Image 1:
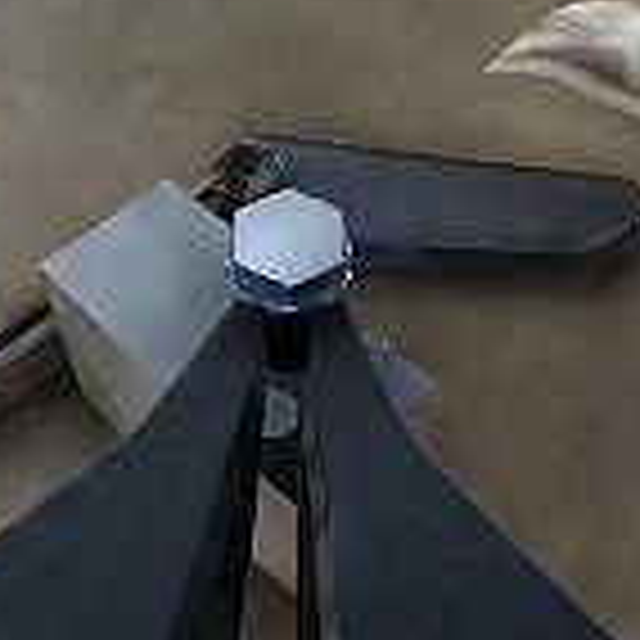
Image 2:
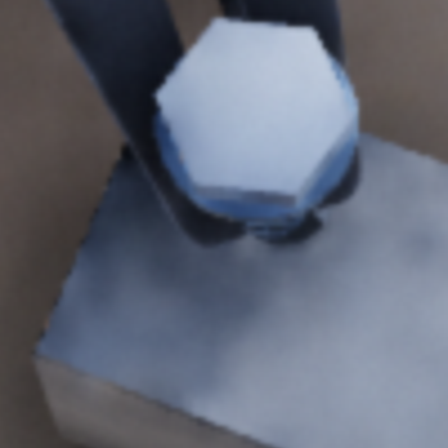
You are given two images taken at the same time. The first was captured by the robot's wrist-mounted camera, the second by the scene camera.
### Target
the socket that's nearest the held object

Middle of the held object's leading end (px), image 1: (286, 351)
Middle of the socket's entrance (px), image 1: (270, 412)
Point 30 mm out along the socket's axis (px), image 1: (258, 264)
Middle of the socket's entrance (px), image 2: (282, 197)
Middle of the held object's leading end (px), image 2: (266, 195)
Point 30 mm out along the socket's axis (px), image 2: (291, 79)
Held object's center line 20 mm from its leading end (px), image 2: (255, 113)
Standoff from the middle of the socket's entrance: 11 mm
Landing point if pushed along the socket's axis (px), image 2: (264, 233)
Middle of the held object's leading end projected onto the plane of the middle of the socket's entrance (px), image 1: (288, 399)
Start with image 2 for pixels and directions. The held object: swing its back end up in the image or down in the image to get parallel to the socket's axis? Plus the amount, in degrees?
0°
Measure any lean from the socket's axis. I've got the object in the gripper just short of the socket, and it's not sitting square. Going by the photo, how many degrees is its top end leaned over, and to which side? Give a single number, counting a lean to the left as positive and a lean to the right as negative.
3°
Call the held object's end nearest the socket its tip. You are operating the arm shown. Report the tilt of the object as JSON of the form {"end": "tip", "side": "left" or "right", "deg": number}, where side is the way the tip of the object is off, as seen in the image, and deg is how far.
{"end": "tip", "side": "right", "deg": 3}
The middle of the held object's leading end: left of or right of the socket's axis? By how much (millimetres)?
Left, 1 mm
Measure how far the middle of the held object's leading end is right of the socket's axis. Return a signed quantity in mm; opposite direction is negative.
-1
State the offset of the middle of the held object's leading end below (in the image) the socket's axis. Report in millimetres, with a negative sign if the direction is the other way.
2
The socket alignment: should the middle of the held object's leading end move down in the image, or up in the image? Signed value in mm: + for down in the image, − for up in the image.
-2
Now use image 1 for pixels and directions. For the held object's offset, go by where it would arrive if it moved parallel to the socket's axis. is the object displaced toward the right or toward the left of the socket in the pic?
toward the right
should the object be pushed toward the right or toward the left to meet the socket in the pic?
toward the left
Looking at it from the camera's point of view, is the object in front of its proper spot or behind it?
behind
